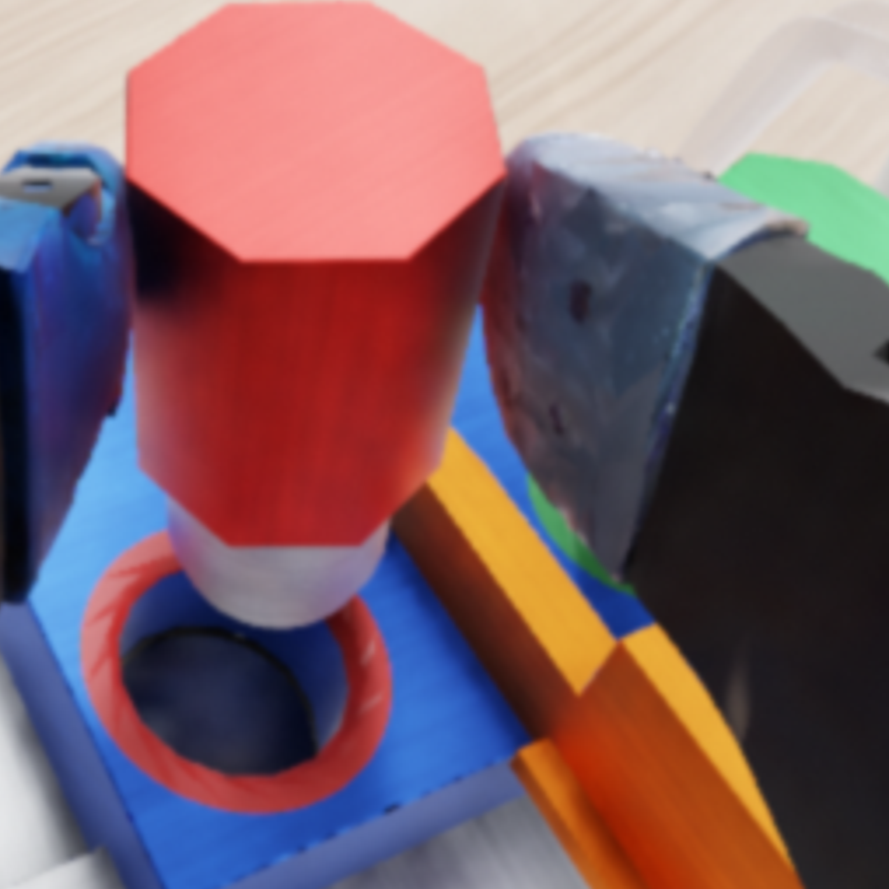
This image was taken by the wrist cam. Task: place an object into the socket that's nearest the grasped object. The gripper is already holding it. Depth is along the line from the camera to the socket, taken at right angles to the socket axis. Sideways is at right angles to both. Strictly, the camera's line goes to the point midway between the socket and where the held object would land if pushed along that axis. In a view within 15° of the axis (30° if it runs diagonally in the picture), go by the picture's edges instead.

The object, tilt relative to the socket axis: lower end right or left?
Right

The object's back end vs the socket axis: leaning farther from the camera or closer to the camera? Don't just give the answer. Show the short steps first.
If it were straight, the object would be seen about 37° from end-on
It's seen about 29° from end-on
Its back end leans 37 - 29 = 8° closer to the camera, so its lower end points farther from the camera
So: Closer

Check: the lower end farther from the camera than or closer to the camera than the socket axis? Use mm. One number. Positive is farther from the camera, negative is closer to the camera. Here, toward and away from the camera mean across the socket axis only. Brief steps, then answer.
Lower end at (274, 540), socket at (237, 656)
Gap along the axis ≈ 5.4 mm
Pushed straight in, it lands at (263, 568)
Its miss has a component of 90.8 px farther from the camera
Scale that way ≈ 7.95 px/mm
Offset = 90.8 / 7.95 = 11.4 mm
So: 11.4
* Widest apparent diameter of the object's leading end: 198 px
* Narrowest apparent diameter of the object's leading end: 174 px
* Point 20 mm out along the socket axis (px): (281, 548)
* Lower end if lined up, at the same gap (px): (248, 629)
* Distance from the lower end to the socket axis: 11.5 mm
